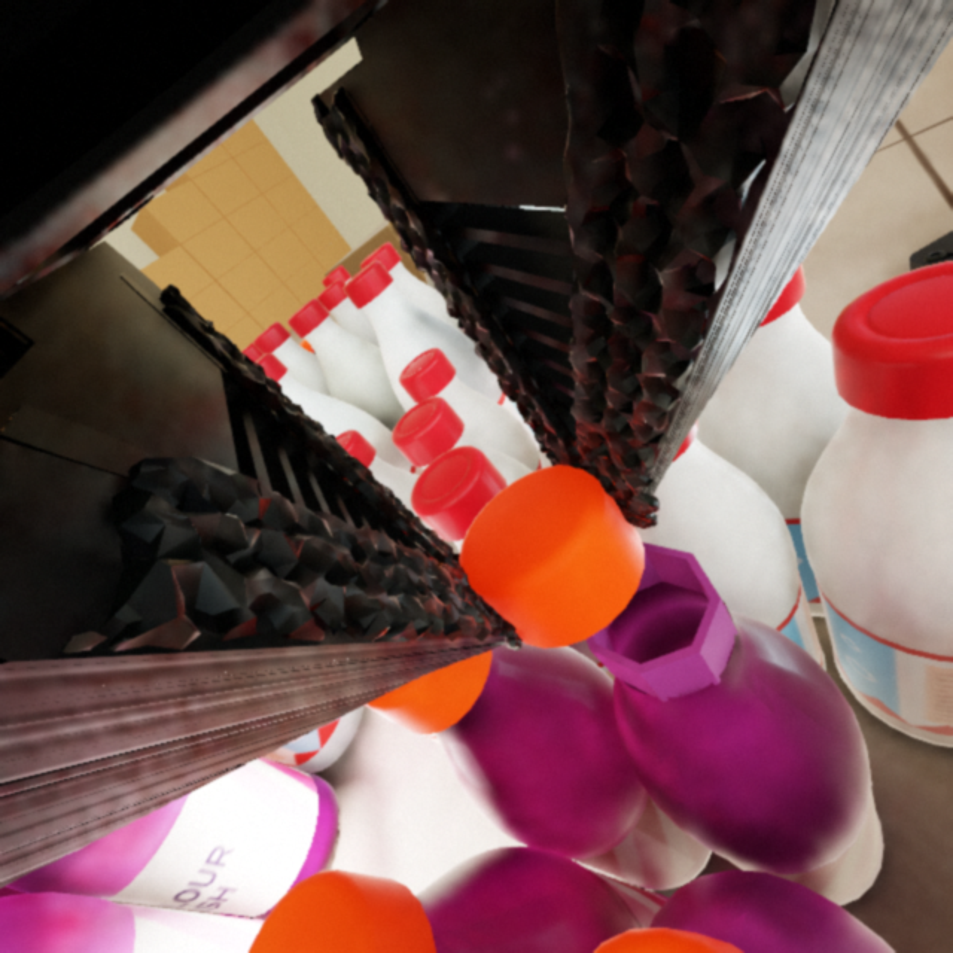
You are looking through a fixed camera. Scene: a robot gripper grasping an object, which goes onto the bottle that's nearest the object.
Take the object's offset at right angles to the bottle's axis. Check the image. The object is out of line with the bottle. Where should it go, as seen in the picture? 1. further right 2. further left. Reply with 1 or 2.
1
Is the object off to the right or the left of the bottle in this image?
The left
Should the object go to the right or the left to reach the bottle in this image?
The right
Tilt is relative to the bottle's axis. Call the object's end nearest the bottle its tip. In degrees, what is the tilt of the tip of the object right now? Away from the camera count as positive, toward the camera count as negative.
-8°
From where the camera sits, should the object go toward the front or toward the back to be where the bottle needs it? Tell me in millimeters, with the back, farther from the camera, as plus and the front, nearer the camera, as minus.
-9.6 mm
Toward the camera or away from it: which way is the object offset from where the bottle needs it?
Away
